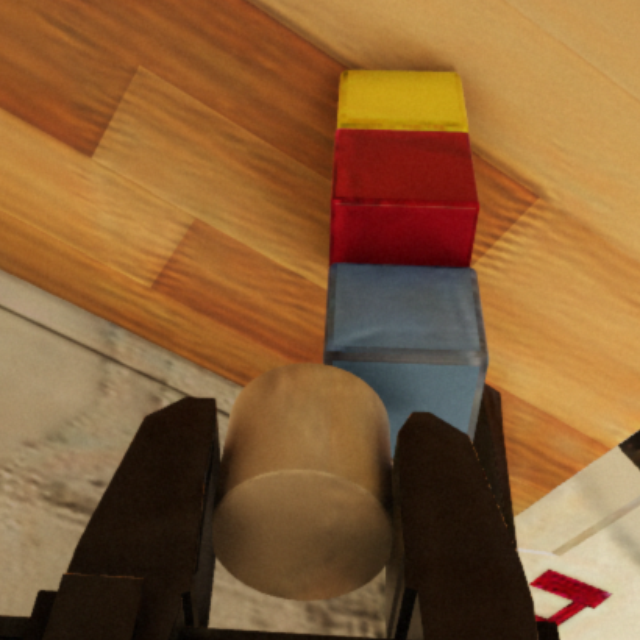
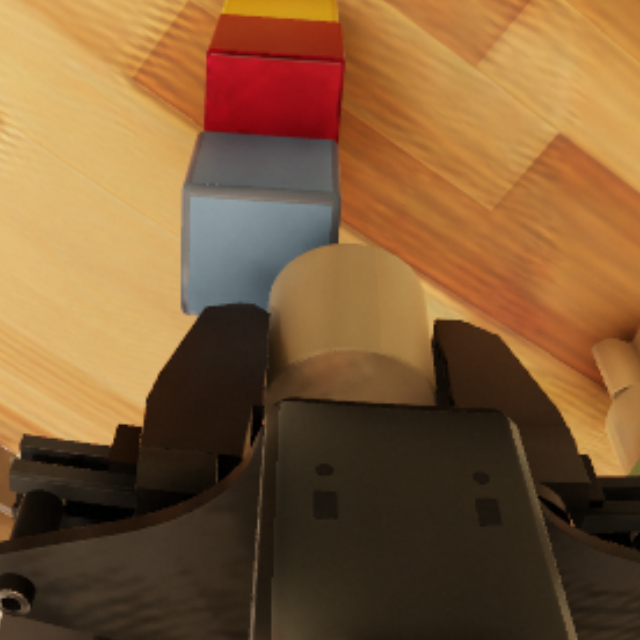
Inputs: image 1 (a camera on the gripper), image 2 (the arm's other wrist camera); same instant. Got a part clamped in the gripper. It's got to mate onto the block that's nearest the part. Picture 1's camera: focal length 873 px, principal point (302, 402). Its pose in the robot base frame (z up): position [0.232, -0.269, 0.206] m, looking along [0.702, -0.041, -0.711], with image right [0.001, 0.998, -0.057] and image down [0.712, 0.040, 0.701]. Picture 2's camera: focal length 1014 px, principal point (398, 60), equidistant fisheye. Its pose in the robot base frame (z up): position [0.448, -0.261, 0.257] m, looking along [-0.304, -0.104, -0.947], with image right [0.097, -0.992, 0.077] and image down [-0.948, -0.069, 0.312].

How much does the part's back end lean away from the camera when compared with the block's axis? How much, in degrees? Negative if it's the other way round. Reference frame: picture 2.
8

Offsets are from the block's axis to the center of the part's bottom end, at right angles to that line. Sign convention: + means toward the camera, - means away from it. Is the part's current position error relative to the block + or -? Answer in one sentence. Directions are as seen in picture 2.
The error is -.

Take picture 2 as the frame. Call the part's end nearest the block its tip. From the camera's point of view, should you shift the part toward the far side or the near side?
The near side
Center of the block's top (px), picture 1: (400, 412)
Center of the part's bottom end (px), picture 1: (309, 427)
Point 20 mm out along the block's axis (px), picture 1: (403, 493)
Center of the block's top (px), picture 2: (258, 260)
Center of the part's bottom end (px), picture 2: (347, 304)
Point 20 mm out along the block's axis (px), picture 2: (253, 316)
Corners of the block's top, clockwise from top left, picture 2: (181, 186), (342, 197), (331, 327), (180, 318)
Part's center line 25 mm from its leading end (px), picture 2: (349, 397)
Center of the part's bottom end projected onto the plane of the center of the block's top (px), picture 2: (345, 281)
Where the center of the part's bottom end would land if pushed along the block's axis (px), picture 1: (311, 395)

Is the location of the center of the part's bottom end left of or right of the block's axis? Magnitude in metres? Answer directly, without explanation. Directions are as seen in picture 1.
Left, 0.0170 m

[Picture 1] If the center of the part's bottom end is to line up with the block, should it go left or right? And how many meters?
Right, 0.0170 m
